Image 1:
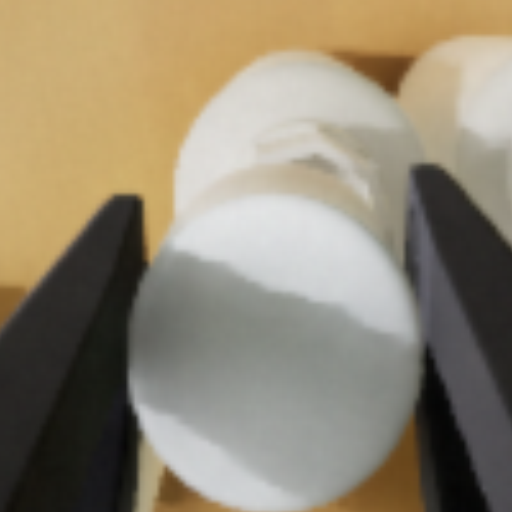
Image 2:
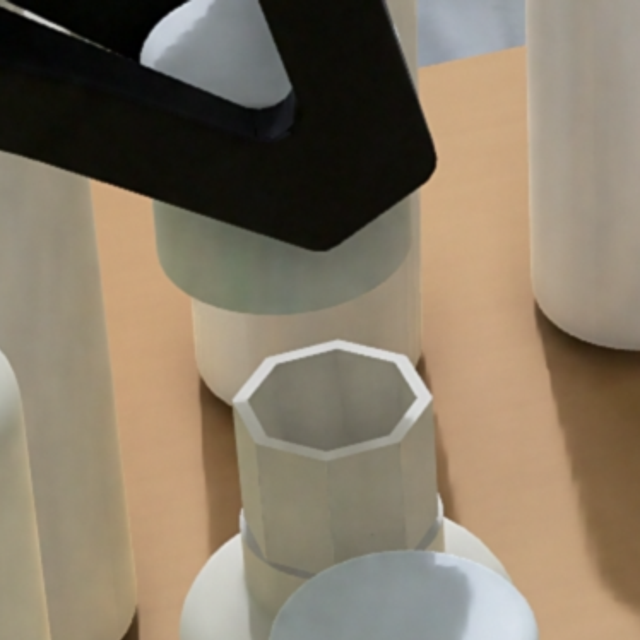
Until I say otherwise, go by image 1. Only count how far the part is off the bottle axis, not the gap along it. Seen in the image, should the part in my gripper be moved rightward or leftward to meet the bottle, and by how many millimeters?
Rightward, 3.3 mm

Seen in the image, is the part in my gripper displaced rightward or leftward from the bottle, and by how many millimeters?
Leftward, 3.3 mm

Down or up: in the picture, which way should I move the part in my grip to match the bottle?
up

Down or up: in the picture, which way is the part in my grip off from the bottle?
down
